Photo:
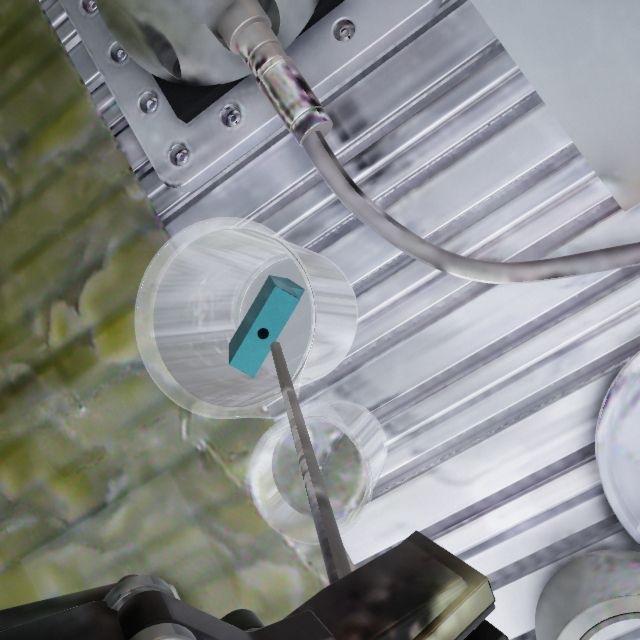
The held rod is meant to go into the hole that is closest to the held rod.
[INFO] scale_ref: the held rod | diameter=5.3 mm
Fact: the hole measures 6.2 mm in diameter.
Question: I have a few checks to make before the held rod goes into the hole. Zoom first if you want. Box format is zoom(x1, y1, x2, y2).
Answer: zoom(230, 290, 330, 390)
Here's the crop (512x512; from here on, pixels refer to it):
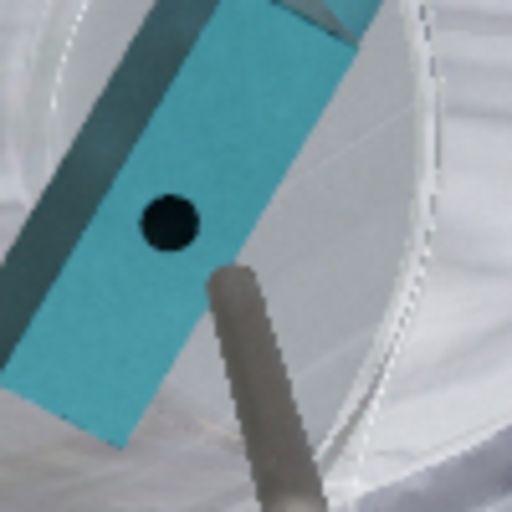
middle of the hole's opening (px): (169, 223)
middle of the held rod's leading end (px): (230, 282)
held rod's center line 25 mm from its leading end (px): (252, 359)
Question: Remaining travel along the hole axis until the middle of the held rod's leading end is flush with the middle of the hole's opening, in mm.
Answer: Unclear from nearly end-on: roughly 0 to 31 mm. A side view would help.
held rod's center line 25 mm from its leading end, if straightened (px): (252, 344)
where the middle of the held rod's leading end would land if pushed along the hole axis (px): (221, 255)
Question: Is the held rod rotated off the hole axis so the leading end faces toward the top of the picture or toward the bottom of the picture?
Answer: up
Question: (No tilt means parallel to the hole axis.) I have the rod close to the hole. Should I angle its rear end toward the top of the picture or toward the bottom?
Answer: Top
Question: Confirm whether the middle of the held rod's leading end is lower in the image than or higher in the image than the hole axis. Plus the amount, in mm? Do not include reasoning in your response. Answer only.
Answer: 3.6 mm lower
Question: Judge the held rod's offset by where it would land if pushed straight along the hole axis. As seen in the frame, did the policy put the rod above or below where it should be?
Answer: Below
